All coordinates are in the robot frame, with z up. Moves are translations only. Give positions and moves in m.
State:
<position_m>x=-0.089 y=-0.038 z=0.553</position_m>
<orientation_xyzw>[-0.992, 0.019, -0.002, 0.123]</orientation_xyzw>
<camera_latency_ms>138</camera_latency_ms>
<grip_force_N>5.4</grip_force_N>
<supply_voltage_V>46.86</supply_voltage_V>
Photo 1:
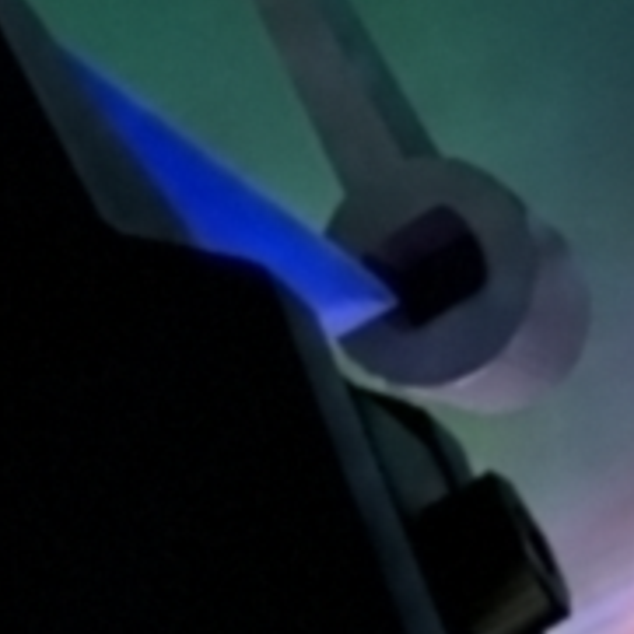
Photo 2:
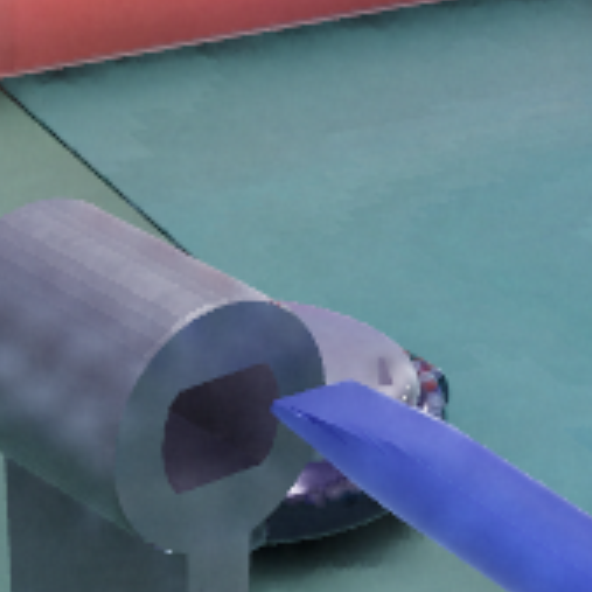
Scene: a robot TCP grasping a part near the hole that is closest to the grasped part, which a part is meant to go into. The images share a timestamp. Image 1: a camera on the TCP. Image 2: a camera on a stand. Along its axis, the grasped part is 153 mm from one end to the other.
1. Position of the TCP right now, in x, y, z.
x=-0.089 y=-0.038 z=0.553
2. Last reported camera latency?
138 ms
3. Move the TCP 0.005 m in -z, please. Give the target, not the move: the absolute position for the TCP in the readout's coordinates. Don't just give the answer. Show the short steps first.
Now at x=-0.089 y=-0.038 z=0.553
Move by x=0.000 y=0.000 z=-0.005
x: -0.089 + 0.000 = -0.089
y: -0.038 + 0.000 = -0.038
z: 0.553 - 0.005 = 0.548
Answer: x=-0.089 y=-0.038 z=0.548
